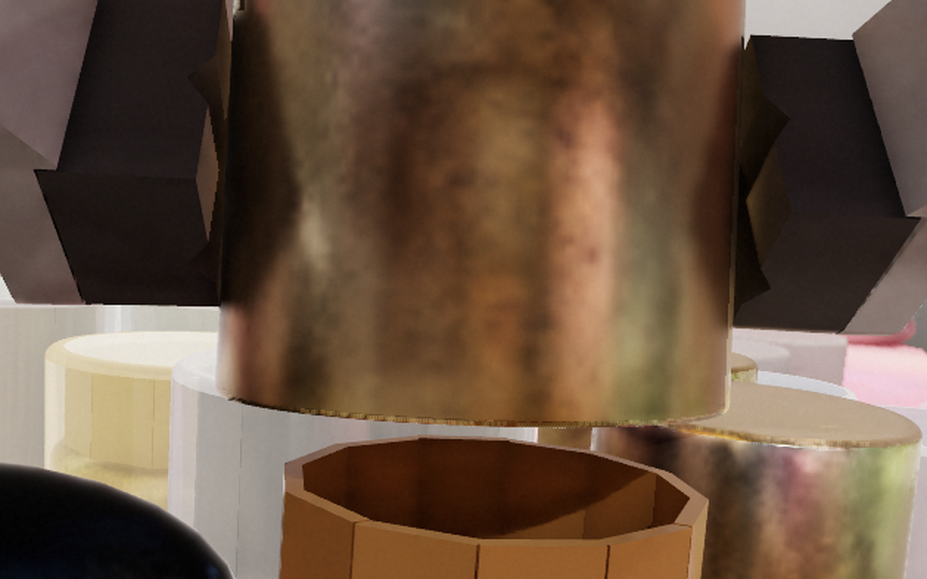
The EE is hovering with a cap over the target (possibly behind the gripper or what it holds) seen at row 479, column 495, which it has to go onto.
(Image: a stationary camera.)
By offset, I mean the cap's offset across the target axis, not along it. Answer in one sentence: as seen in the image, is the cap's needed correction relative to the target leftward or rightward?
Its needed correction is rightward.
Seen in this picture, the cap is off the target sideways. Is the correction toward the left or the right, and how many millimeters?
Toward the right, 2.0 mm
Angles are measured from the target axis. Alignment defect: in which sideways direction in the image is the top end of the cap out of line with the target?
Left
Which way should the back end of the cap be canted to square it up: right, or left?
It should be canted right.
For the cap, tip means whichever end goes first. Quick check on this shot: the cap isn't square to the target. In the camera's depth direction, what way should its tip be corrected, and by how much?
Away from the camera, 5°
